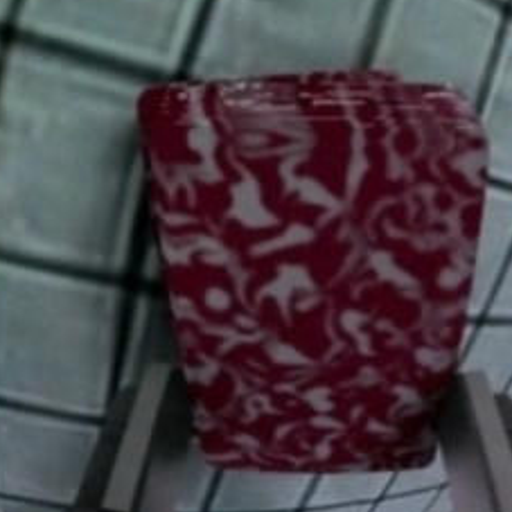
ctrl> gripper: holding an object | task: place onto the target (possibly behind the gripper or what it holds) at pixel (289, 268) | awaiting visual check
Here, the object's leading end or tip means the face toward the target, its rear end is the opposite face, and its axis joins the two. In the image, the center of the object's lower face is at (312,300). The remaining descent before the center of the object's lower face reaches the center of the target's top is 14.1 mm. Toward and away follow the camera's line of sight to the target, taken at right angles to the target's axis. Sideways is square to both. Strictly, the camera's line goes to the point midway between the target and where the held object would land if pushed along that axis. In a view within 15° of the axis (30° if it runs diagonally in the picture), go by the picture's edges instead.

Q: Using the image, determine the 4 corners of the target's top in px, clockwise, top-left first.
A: (132,87), (403,65), (393,371), (198,425)

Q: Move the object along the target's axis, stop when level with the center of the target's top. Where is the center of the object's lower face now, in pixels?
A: (291,268)

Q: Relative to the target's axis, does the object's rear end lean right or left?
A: Left

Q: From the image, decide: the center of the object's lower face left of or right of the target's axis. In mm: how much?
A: 0 mm

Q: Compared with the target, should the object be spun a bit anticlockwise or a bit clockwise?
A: anticlockwise

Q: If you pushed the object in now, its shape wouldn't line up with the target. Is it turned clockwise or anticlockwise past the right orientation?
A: It's turned clockwise past it.

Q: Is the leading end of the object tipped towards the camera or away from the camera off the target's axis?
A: Away

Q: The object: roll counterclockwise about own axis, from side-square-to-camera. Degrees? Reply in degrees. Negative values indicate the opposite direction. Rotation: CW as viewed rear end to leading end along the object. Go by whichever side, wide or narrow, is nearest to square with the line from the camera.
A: 2
